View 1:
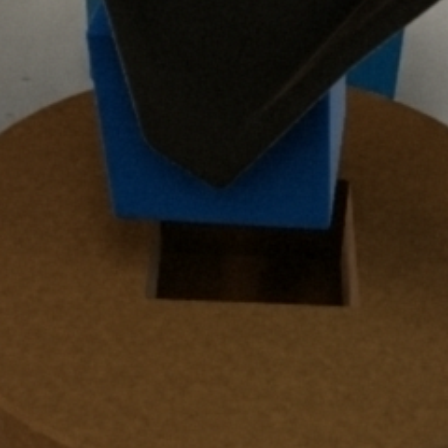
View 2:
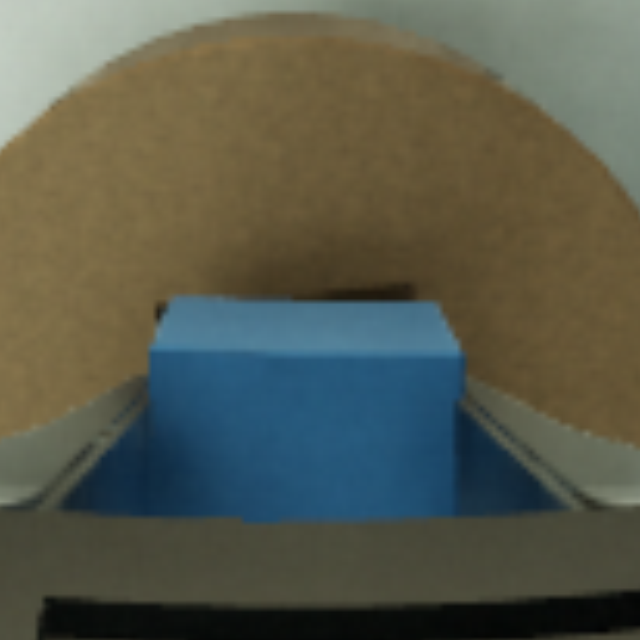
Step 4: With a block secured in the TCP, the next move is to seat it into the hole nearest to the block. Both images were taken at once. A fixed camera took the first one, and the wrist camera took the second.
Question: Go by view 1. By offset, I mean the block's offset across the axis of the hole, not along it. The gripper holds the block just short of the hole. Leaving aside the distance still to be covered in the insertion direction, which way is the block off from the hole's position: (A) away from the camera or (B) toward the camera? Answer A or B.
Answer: A
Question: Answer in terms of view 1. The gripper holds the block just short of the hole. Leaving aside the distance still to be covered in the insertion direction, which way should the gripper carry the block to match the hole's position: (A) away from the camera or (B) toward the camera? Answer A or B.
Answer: B
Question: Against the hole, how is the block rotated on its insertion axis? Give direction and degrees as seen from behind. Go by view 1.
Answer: Clockwise 6.8°
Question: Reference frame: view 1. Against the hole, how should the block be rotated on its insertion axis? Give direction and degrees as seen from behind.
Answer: Anticlockwise 6.8°
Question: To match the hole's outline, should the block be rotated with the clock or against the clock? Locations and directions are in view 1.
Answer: against
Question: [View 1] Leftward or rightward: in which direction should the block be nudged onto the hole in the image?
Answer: Rightward
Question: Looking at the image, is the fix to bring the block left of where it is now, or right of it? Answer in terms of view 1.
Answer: The fix is to bring it right.
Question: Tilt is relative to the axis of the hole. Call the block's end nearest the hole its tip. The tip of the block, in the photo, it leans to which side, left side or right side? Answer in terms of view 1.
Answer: right
